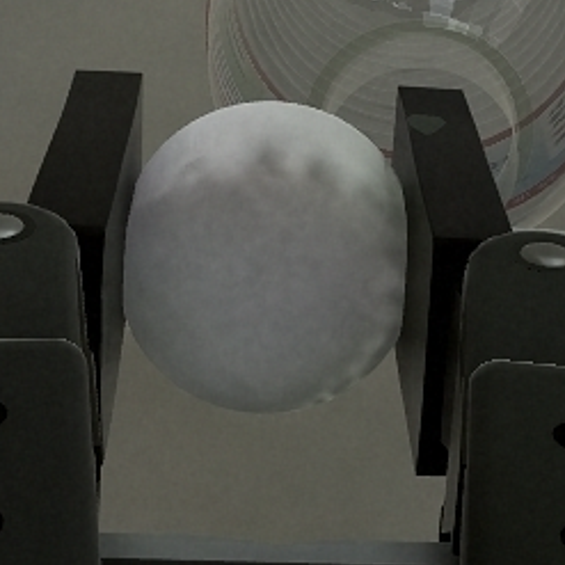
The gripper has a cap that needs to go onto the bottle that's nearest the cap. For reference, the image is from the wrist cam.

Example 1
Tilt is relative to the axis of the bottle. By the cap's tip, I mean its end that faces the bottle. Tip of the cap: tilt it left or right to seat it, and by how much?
Right by 5°
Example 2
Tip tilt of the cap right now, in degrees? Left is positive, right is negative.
+5°
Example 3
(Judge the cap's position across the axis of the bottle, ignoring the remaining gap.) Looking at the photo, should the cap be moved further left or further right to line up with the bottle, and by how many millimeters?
Further right, 15 mm
